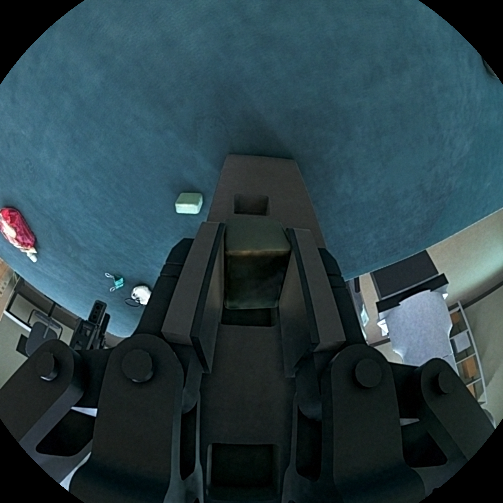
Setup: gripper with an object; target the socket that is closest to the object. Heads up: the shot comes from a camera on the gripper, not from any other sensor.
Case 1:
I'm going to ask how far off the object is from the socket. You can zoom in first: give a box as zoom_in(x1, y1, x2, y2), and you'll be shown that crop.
zoom_in(160, 220, 300, 360)
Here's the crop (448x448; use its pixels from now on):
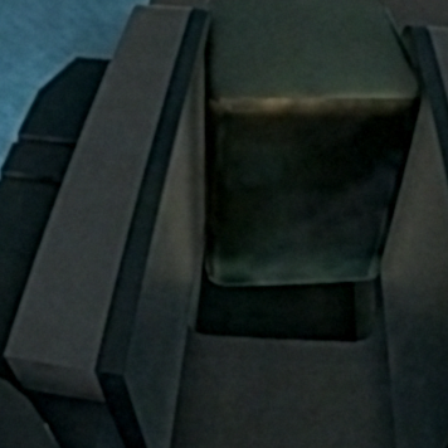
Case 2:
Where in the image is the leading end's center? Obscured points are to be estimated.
x=287, y=221
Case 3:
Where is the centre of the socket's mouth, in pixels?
x=283, y=255
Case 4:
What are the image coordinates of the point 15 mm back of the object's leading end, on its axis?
x=299, y=111
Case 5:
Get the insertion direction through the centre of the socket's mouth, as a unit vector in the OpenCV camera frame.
[-0.08, 0.67, 0.74]
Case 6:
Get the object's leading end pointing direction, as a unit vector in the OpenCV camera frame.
[-0.08, 0.80, 0.59]
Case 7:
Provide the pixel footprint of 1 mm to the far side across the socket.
7.4
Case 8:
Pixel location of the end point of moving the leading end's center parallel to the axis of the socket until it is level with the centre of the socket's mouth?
x=283, y=255
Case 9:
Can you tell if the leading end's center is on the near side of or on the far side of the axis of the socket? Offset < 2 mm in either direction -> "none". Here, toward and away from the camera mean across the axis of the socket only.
none
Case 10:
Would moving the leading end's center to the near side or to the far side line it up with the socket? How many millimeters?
near side, 0.1 mm
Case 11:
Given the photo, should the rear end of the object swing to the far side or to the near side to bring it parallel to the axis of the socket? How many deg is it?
near side, 11°
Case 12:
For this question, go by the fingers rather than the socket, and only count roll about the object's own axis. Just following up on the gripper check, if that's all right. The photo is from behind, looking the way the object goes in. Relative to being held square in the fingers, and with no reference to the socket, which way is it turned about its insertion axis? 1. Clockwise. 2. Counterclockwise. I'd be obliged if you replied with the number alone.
2
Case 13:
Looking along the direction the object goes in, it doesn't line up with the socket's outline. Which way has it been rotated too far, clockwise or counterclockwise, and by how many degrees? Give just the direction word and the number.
counterclockwise 7
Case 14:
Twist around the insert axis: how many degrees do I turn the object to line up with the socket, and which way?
7°, clockwise
